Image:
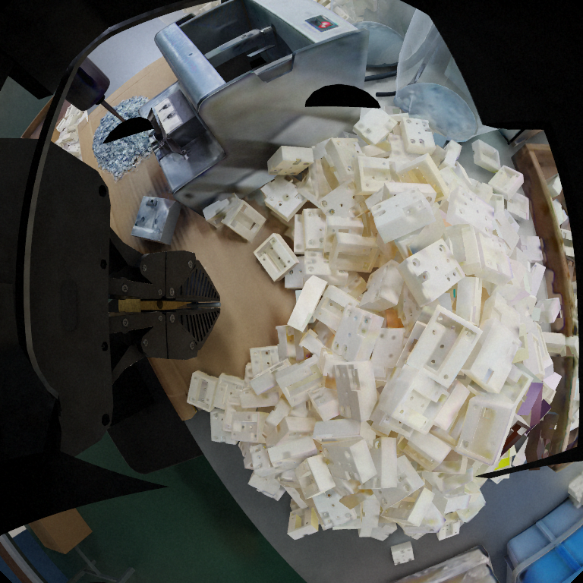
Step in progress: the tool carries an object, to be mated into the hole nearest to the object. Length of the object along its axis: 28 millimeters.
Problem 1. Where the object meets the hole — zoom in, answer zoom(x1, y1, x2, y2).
zoom(130, 250, 230, 350)
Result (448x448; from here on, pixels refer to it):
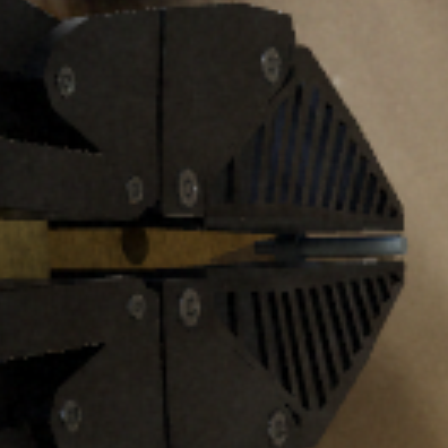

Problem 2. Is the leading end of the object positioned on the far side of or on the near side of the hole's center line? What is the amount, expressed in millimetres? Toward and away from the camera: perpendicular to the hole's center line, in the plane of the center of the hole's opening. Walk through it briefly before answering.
Leading end at (257, 247), hole at (134, 241)
Gap along the axis ≈ 27.3 mm
Pushed straight in, it lands at (132, 263)
Its miss has a component of 5.7 px to the near side
Scale that way ≈ 3.02 px/mm
Offset = 5.7 / 3.02 = 1.9 mm
Answer: Near side, 1.9 mm

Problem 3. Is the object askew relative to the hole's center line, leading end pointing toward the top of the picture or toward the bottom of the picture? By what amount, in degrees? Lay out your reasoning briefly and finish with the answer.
Leading end at (257, 247)
20 mm back along its center line: (359, 247)
If it were straight, that would be at (358, 234)
The difference has a component of 13.0 px toward the bottom of the picture
At about 5.96 px/mm, that's 13.0 / 5.96 = 2.2 mm
Its back end leans asin(2.2 / 20) = 6° that way, so its leading end points toward the top of the picture
Answer: Up, 6°
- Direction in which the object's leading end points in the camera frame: [-0.99, 0.02, 0.13]
